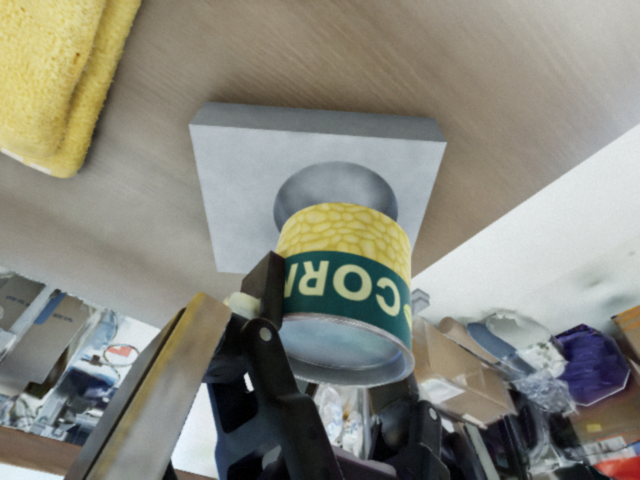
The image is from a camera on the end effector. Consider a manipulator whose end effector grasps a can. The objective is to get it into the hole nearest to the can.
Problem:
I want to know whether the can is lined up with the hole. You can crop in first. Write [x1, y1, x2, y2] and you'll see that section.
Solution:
[140, 130, 450, 440]
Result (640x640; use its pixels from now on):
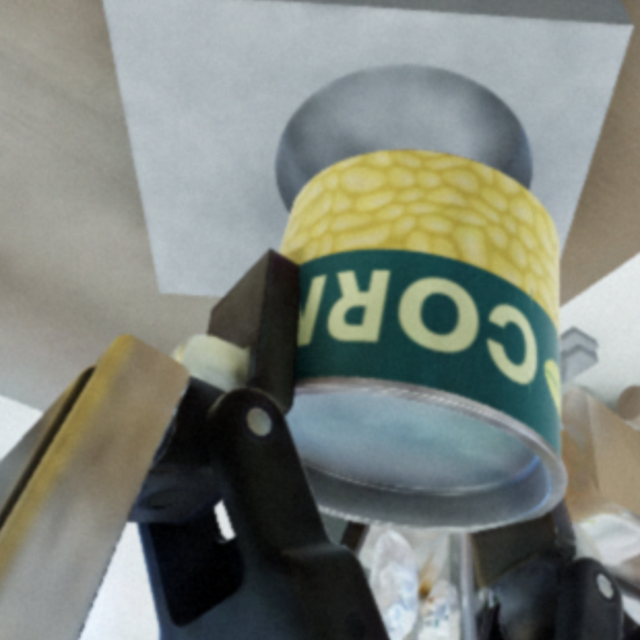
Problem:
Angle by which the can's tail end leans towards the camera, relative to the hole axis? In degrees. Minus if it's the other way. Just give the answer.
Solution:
-8
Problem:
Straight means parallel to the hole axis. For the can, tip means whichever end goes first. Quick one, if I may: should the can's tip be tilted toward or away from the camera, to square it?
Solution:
Away
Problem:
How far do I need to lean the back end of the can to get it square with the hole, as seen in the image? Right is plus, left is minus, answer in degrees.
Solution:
7°
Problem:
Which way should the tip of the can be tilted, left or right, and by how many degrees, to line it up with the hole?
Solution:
Left, 7 degrees
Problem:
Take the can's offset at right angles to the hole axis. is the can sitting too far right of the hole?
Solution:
yes
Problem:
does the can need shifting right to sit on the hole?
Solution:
no
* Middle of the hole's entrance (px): (402, 178)
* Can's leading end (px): (421, 245)
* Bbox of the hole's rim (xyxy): [275, 64, 532, 268]
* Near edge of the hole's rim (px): (401, 64)
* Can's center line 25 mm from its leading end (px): (408, 334)
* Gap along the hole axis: 25 mm
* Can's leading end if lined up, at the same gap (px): (402, 243)
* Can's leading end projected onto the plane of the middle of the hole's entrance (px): (420, 180)
